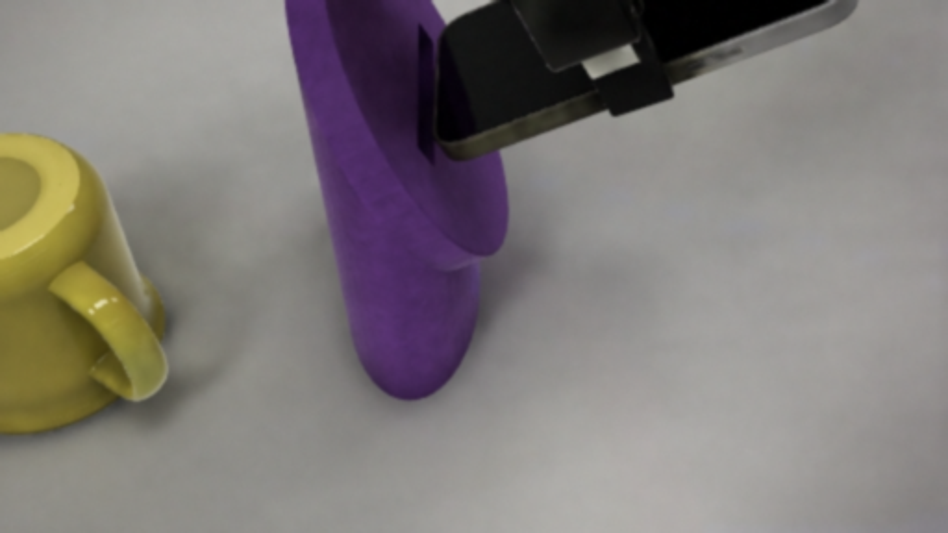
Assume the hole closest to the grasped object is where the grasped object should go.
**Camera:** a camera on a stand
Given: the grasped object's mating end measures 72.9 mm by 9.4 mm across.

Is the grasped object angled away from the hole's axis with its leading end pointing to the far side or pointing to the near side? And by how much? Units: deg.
1° to the far side
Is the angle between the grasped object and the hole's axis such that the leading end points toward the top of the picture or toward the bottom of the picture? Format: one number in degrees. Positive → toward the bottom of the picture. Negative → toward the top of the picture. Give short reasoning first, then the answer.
Leading end at (439, 94)
50 mm back along its center line: (563, 45)
If it were straight, that would be at (560, 37)
The difference has a component of 8.7 px toward the bottom of the picture
At about 2.85 px/mm, that's 8.7 / 2.85 = 3.1 mm
Its back end leans asin(3.1 / 50) = 4° that way, so its leading end points toward the top of the picture
Answer: -4
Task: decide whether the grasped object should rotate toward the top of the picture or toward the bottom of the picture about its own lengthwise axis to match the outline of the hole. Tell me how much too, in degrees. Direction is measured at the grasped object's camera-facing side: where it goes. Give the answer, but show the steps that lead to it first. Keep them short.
Across its leading end, its midline runs from (433, 85) to (445, 102)
Matched to the hole, that would run from (433, 85) to (445, 103)
So it's rolled about 1° toward the bottom of the picture
Answer: 1° up
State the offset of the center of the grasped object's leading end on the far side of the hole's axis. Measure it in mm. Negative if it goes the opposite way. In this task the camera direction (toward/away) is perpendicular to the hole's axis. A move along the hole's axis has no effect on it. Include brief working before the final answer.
Leading end at (439, 94), hole at (426, 91)
Gap along the axis ≈ 5.6 mm
Pushed straight in, it lands at (426, 100)
Its miss has a component of 3.6 px to the near side
Scale that way ≈ 0.86 px/mm
Offset = 3.6 / 0.86 = 4.2 mm
Answer: -4.2
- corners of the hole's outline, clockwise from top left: (418, 21), (433, 42), (434, 168), (417, 146)
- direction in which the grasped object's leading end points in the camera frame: [-0.89, 0.29, 0.35]
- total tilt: 4°
